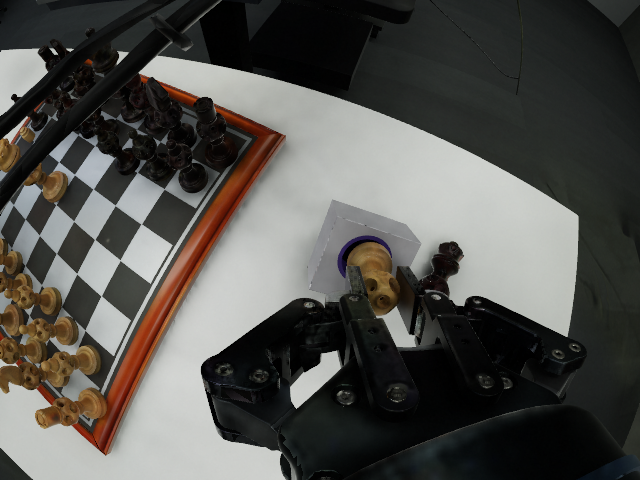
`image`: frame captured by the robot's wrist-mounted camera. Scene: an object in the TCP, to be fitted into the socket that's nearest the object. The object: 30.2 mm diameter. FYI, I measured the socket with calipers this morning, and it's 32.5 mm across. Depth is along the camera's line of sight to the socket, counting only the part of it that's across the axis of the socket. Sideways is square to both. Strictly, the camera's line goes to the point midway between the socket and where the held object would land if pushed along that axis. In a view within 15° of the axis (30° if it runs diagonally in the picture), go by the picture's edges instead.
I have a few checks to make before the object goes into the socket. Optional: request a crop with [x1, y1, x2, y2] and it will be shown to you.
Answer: [320, 230, 450, 360]
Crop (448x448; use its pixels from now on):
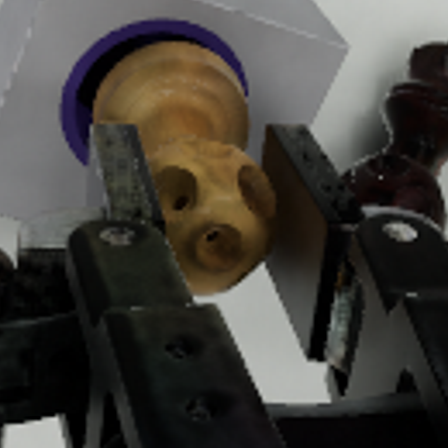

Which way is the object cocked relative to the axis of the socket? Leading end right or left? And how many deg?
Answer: 0.6° right

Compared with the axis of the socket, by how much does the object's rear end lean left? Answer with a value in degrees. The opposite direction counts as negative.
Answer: 0.6

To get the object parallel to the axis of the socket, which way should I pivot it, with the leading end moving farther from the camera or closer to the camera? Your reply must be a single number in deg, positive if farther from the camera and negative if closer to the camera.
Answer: -7.0

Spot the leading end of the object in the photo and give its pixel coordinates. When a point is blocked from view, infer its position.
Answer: (169, 113)

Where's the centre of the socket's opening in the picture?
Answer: (155, 106)

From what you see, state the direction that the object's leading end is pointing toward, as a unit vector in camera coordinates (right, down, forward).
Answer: [0.01, -0.31, 0.95]

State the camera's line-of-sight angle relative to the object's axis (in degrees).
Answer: 23.8

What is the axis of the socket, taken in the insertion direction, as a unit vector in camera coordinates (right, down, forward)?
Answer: [-0.04, -0.41, 0.91]

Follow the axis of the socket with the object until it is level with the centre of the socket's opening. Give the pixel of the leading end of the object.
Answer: (165, 103)

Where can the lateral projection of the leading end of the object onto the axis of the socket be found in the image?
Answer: (158, 116)
